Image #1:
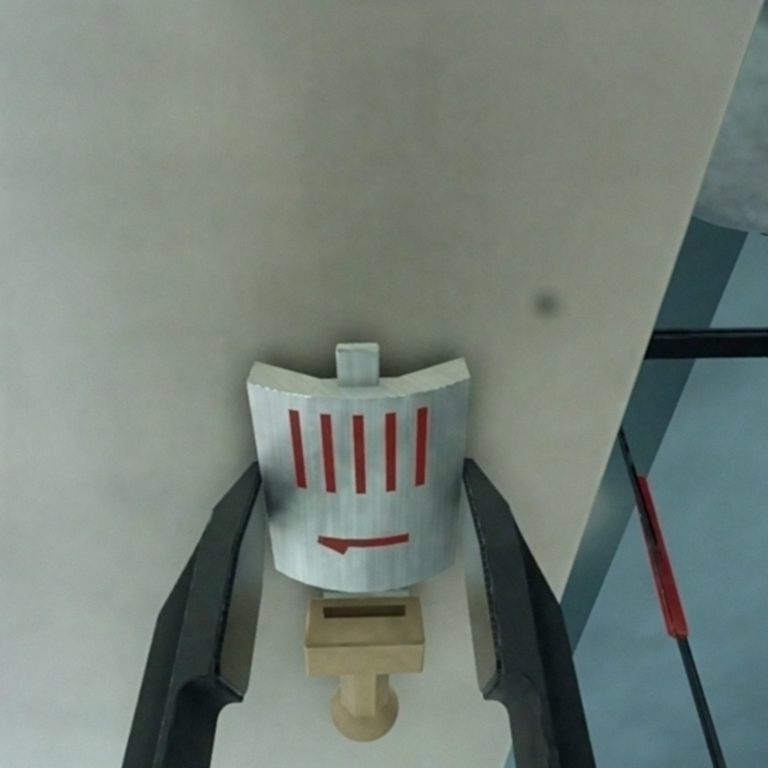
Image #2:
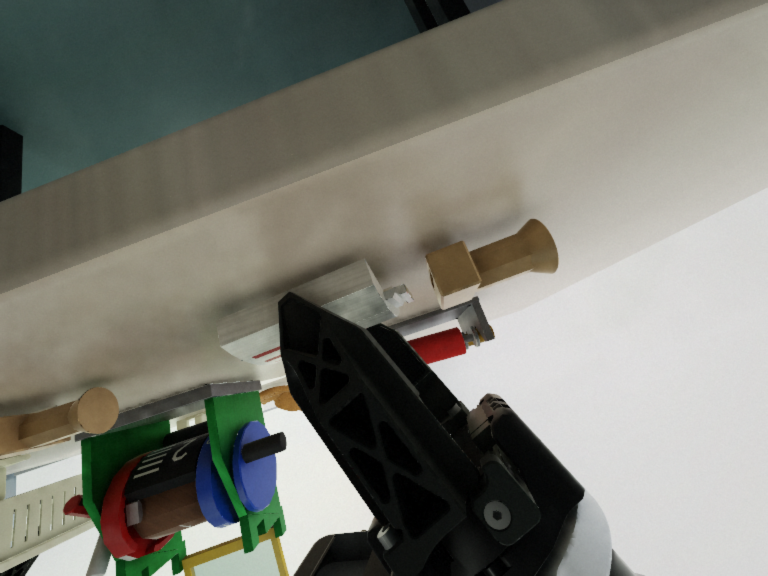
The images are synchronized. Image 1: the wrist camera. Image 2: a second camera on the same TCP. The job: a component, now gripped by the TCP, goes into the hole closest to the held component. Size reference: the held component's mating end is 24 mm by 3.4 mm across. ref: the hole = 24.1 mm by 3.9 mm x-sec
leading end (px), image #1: [366, 592]
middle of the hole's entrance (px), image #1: [364, 611]
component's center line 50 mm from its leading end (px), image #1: [361, 450]
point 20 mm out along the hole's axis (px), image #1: [364, 562]
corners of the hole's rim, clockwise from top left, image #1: [324, 606], [404, 604], [405, 615], [323, 618]
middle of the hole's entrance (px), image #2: [432, 280]
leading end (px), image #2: [409, 292]
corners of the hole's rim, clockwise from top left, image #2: [428, 267], [432, 277], [434, 290], [431, 282]
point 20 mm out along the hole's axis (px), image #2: [386, 297]
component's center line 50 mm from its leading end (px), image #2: [301, 335]
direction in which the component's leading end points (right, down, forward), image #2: [0.92, -0.37, -0.13]
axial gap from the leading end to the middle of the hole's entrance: 10.2 mm
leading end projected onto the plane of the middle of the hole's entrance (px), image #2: [433, 284]
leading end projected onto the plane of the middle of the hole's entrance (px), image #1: [366, 616]
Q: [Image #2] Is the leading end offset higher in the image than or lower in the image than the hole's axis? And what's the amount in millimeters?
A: lower, 1.7 mm
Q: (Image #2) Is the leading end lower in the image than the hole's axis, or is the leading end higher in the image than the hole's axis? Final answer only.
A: lower
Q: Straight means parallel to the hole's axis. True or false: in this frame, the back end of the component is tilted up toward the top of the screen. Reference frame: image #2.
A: False
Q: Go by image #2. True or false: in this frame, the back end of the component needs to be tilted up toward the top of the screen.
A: True
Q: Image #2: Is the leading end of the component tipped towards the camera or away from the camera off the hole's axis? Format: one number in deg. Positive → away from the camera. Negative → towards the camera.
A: -1
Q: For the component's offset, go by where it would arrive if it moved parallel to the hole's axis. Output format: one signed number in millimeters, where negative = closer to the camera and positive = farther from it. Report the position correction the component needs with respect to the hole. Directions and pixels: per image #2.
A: 0.9
